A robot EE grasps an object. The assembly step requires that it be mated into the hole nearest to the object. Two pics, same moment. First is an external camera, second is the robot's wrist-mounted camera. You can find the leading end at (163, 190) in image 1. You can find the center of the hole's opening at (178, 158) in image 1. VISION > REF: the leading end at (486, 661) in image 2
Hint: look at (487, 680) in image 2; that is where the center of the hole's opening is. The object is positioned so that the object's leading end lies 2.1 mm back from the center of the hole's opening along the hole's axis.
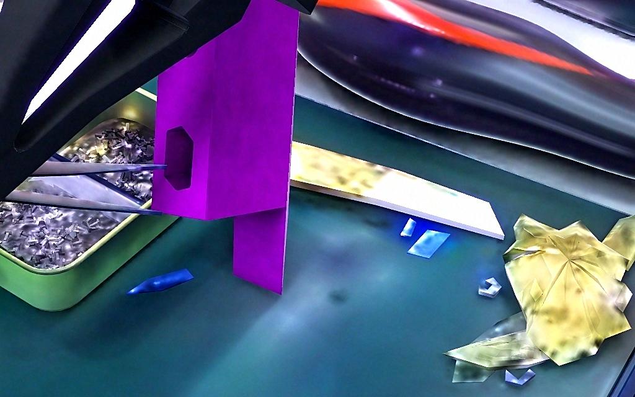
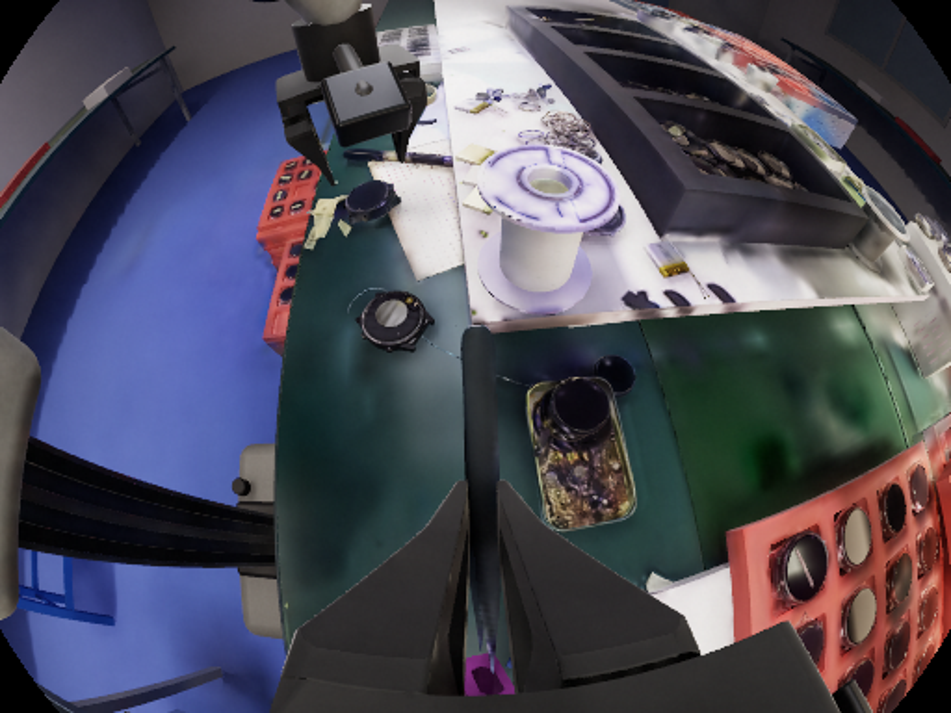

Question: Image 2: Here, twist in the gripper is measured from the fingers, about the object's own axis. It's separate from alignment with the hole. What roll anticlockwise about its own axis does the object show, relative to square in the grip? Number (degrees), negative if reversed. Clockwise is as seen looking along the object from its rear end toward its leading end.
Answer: 21

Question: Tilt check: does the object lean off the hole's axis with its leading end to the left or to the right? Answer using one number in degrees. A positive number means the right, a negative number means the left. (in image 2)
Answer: 1

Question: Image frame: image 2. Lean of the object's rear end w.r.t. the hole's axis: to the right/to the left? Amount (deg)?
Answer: 1° left

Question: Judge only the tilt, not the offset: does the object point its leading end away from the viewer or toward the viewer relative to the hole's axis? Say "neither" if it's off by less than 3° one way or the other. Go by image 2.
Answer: Away

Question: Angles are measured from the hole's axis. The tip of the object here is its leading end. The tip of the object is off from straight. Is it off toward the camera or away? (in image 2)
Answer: away

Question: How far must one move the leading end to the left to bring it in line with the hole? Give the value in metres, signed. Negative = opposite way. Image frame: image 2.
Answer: -0.0003

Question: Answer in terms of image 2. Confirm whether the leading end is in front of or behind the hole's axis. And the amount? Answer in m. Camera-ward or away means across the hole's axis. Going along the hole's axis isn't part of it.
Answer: 0.0099 m behind

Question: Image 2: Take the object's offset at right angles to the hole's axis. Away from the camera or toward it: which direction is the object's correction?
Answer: Toward the camera.

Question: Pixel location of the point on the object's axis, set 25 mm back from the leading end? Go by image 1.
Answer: (113, 187)

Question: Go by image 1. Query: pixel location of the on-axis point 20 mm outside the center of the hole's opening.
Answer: (135, 162)

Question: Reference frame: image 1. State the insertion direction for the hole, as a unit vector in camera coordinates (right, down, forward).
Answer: [0.50, -0.09, 0.86]

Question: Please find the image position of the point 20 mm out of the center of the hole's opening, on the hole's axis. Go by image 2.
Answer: (487, 650)

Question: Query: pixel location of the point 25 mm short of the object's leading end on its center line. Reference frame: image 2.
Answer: (485, 627)

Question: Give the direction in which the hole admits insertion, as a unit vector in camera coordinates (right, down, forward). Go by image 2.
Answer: [0.02, 1.00, 0.04]

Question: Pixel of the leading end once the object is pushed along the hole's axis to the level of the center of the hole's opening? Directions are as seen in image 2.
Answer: (486, 664)

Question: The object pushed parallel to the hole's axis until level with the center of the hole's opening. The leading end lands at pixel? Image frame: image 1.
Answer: (168, 189)

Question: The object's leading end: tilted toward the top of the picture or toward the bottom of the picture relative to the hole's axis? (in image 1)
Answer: Down

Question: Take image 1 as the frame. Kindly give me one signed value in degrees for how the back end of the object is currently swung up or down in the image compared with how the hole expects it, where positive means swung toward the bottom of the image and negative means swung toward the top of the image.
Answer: -6°
